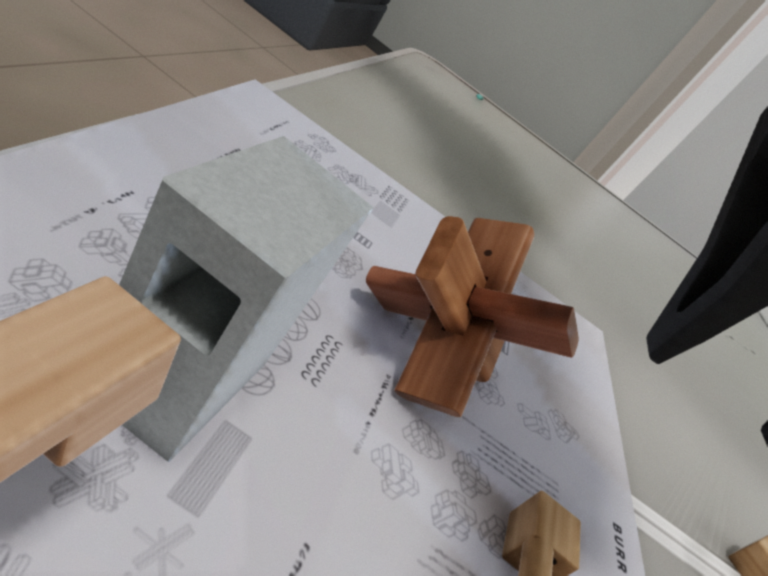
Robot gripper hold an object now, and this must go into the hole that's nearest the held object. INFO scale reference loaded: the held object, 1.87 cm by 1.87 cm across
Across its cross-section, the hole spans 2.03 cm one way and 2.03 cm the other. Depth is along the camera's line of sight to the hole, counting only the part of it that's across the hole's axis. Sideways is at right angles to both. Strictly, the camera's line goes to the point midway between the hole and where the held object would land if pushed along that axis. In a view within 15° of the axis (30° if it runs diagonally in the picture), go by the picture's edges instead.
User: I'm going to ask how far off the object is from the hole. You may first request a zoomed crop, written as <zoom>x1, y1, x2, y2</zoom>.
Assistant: <zoom>0, 50, 430, 480</zoom>
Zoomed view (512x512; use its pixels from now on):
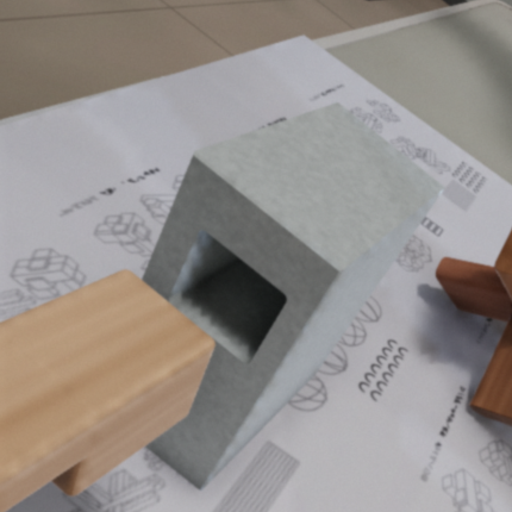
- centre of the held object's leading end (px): (160, 342)
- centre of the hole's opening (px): (225, 299)
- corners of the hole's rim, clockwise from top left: (200, 227), (289, 297), (247, 366), (167, 301)
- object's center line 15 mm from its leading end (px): (74, 392)
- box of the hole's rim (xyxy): [167, 227, 289, 366]
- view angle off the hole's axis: 47 degrees
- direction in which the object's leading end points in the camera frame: [0.41, -0.38, 0.83]
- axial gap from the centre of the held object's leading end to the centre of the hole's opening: 20.9 mm
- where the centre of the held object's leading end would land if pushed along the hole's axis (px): (241, 288)
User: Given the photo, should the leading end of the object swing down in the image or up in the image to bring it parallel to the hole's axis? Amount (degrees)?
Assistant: 4 degrees up
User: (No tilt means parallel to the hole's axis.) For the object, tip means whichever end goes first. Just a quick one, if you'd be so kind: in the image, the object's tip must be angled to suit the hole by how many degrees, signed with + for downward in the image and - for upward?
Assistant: -4°
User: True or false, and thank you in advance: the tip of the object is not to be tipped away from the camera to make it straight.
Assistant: False
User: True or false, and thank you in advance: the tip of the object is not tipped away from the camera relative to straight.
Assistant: True
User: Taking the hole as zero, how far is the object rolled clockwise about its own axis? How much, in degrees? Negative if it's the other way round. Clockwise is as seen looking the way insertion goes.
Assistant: -4
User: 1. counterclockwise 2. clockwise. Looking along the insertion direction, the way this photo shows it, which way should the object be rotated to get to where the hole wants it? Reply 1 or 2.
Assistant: 2
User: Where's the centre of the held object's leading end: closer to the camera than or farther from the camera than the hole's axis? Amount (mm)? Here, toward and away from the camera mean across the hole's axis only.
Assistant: 5.2 mm closer
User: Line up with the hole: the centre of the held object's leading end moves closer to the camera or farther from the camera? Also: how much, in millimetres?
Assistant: 5.2 mm farther
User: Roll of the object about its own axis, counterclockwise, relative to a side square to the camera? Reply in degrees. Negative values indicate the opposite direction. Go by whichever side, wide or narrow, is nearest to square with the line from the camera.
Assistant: 27
